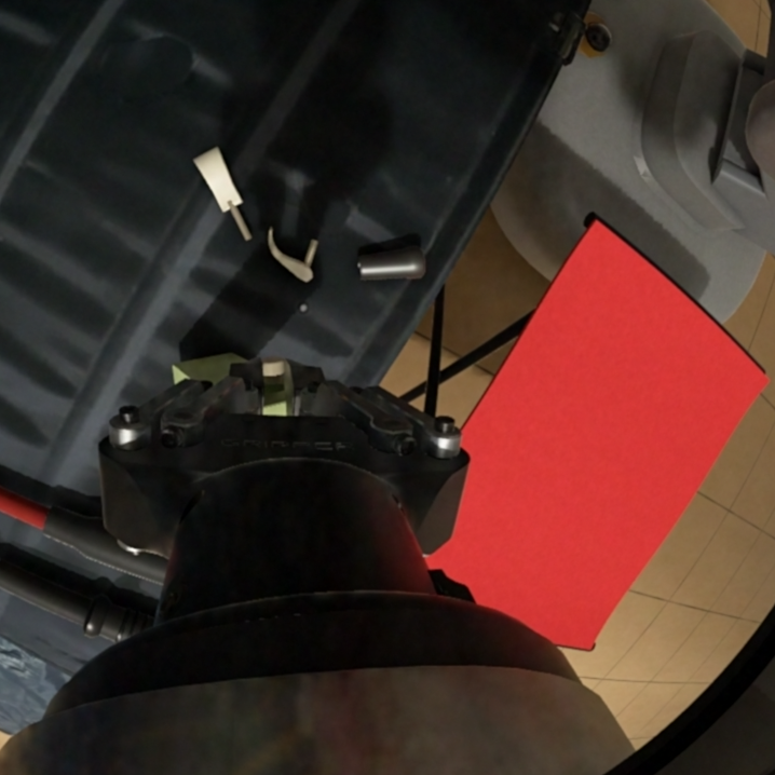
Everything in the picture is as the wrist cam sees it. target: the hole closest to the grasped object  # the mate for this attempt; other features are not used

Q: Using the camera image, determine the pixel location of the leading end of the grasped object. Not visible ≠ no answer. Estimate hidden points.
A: (272, 380)
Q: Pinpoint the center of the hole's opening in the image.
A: (273, 388)
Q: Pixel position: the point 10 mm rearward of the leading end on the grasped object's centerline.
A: (271, 359)
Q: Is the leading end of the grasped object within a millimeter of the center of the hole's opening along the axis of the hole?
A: No
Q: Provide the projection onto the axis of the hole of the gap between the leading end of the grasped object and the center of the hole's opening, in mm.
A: 4.6 mm
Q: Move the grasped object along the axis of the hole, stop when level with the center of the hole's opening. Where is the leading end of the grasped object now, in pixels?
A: (273, 390)
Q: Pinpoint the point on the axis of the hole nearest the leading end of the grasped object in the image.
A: (272, 378)
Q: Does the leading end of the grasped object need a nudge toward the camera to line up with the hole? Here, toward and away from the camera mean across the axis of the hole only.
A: No
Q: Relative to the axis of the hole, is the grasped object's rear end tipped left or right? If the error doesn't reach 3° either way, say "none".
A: none
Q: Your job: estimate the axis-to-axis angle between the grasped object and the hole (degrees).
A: 1°
